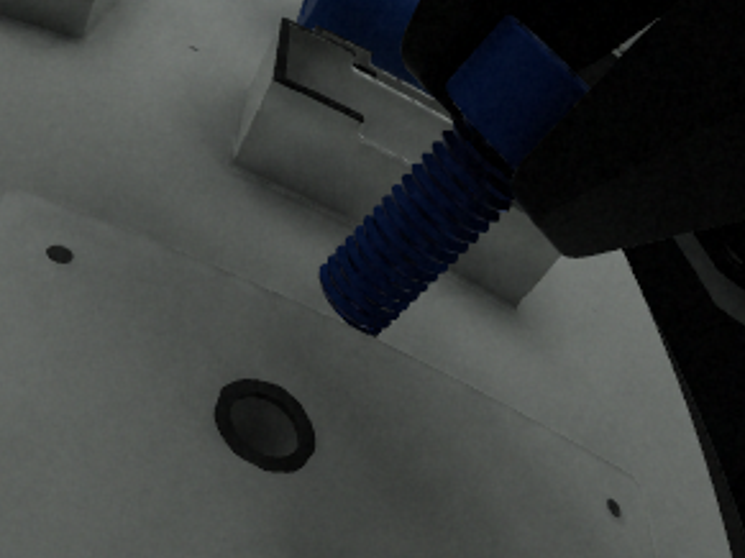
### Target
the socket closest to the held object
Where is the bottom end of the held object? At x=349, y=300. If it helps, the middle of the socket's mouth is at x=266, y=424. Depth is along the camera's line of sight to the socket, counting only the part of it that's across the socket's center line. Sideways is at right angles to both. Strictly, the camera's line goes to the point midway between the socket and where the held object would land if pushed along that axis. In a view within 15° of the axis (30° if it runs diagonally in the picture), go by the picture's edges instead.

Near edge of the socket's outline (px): x=249, y=446
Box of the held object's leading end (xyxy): [314, 266, 383, 336]
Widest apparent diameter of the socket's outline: 78 px
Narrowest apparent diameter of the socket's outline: 54 px
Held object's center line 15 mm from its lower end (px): x=461, y=187
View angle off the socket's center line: 46.4°
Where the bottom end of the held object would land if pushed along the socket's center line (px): x=252, y=432
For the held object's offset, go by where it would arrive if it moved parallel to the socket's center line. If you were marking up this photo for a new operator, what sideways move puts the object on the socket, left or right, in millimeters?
Right, 0.6 mm
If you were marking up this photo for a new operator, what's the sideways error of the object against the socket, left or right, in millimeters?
Left, 0.6 mm
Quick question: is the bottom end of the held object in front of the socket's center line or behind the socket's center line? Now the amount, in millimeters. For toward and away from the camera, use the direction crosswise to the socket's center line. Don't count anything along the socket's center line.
2.5 mm in front
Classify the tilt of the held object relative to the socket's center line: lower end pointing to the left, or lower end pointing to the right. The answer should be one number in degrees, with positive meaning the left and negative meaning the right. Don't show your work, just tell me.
8.1
